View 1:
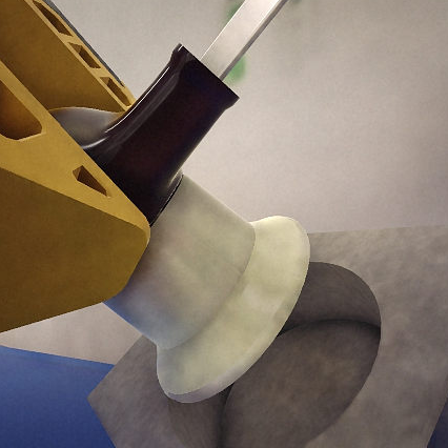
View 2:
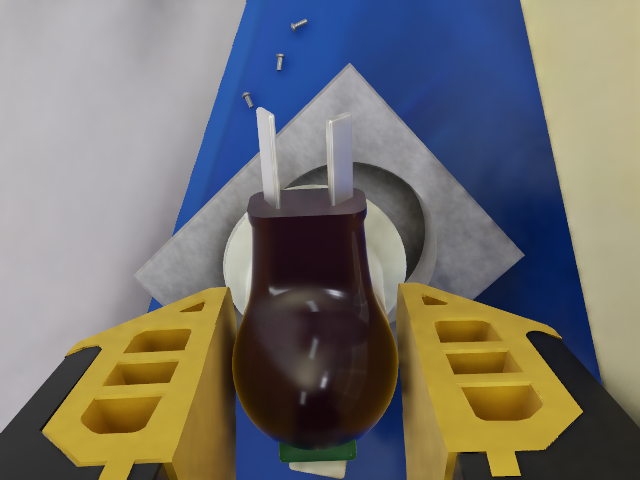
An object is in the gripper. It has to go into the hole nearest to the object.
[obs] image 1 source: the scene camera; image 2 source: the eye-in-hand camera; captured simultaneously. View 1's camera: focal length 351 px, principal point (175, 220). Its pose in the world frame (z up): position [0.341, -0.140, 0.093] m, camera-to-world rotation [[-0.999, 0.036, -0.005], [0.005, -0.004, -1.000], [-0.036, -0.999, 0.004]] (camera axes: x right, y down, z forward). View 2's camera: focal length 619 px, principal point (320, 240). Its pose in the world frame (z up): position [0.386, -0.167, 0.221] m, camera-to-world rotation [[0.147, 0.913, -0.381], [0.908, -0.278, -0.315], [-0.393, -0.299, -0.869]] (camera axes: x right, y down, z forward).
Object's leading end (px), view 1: (229, 302)
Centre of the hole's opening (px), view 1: (258, 342)
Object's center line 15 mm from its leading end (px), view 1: (180, 264)
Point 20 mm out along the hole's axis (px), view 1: (203, 275)
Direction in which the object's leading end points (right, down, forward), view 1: [0.77, 0.62, 0.17]
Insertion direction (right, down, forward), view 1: [0.61, 0.75, 0.24]
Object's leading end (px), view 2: (314, 268)
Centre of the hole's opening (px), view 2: (348, 250)
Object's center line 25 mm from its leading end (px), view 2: (315, 319)
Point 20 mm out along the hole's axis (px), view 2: (351, 271)
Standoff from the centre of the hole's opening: 6.4 mm
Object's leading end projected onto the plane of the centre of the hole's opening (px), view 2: (315, 261)
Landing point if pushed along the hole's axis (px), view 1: (244, 320)
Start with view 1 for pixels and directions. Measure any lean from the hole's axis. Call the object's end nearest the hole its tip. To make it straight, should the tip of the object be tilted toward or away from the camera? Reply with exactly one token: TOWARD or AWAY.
AWAY
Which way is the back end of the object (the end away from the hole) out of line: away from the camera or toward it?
Away from the camera
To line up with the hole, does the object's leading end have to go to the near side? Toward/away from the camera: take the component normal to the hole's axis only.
Yes
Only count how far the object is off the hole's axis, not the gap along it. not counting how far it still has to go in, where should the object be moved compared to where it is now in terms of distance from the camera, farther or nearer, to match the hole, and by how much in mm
nearer, 9.8 mm
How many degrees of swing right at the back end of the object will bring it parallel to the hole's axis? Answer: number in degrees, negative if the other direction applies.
12
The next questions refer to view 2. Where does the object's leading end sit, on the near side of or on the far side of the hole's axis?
Far side
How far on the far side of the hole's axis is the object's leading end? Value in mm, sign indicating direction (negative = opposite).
2.5
